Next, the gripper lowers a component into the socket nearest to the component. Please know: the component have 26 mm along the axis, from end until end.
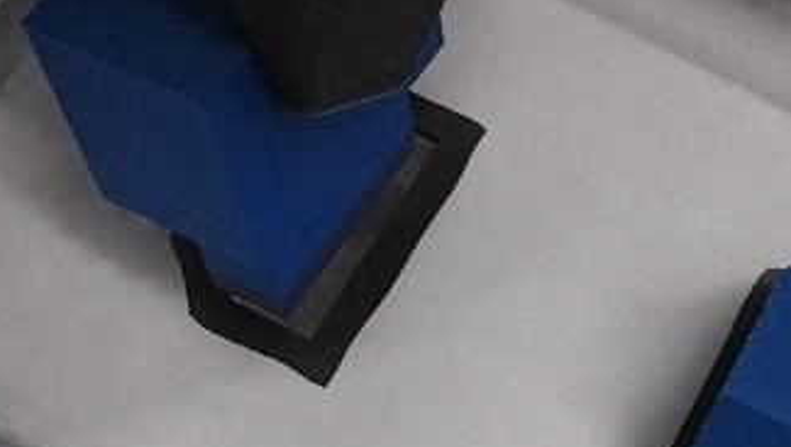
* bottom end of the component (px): (305, 208)
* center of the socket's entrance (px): (317, 206)
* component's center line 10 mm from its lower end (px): (280, 118)
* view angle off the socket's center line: 26°
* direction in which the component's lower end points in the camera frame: [-0.02, 0.51, 0.86]
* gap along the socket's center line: 4.3 mm
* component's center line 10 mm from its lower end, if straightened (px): (291, 141)
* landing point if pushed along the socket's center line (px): (310, 233)
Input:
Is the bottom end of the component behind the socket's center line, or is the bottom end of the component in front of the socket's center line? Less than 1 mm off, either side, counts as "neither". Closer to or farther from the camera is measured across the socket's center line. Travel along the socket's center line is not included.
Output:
in front
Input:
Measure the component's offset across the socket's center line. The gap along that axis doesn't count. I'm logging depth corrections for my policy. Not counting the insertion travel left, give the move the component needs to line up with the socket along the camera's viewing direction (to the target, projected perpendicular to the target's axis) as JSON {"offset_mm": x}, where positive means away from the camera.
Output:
{"offset_mm": 2.1}
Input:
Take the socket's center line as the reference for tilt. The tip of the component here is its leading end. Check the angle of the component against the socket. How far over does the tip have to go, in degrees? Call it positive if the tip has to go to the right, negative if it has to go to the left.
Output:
-2°
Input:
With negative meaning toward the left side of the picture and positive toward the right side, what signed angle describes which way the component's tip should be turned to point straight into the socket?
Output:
-2°
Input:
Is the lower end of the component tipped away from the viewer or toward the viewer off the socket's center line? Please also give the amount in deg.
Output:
toward, 11°
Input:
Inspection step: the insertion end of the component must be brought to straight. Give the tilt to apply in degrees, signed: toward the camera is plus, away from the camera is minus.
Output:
-11°
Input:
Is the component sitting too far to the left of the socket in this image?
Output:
Yes
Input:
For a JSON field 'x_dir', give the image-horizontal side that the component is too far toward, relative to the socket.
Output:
left
